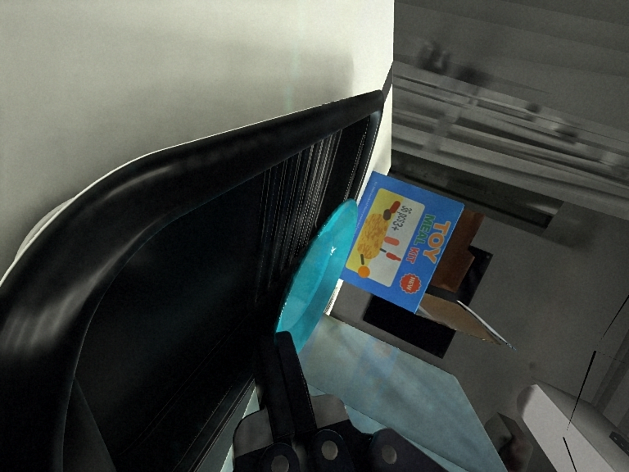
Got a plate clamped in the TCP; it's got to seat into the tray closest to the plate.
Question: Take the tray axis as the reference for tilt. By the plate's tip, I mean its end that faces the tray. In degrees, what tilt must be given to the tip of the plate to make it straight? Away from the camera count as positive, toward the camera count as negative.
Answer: -4°
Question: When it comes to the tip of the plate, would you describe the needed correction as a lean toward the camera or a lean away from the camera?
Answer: Toward
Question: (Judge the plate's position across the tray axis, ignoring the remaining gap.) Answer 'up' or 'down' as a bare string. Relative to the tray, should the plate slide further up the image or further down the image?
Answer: up
